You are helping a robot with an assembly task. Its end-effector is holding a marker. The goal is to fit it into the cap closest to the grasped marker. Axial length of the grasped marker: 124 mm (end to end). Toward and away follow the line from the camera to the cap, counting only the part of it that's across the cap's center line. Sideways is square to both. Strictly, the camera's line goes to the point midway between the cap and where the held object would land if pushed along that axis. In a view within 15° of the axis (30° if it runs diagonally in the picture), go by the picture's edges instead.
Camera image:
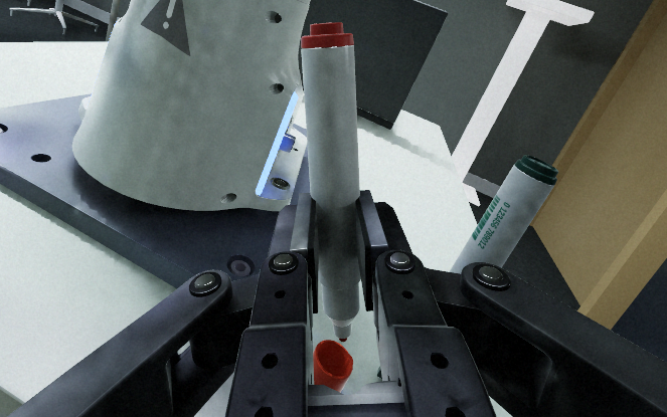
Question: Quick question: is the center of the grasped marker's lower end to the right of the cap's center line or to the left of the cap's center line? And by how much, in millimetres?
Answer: Left, 0.1 mm
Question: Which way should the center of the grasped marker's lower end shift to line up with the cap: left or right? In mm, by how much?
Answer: Right, 0.1 mm
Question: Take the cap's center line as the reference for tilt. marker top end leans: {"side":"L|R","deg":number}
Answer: {"side":"L","deg":23.2}
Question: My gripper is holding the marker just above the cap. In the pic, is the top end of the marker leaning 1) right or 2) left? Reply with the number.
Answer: 2
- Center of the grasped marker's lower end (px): (343, 340)
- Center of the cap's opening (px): (334, 358)
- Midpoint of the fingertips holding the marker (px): (335, 213)
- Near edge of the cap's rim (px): (327, 372)
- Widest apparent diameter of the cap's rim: 39 px
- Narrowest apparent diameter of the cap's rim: 28 px
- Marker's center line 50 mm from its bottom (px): (337, 227)
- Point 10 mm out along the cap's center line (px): (343, 340)
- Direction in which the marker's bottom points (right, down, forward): [0.06, 0.97, 0.22]
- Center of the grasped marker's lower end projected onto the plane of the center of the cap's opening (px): (334, 358)
